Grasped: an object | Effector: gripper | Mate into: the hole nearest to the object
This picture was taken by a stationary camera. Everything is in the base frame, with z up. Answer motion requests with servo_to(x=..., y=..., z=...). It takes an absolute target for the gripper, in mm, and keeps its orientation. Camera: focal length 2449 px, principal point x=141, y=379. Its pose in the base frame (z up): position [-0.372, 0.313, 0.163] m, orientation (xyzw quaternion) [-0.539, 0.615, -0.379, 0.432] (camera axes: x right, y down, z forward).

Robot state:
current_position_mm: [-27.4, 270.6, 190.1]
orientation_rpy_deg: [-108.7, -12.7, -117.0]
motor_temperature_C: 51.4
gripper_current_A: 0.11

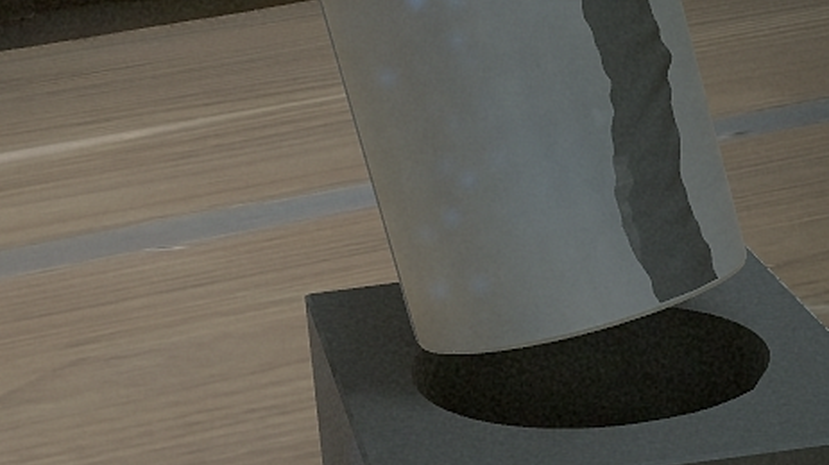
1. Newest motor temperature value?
51.4 C
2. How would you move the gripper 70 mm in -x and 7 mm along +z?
servo_to(x=-97.4, y=270.6, z=197.1)
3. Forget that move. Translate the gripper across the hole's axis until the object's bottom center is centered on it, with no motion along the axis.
servo_to(x=-30.5, y=270.5, z=190.1)
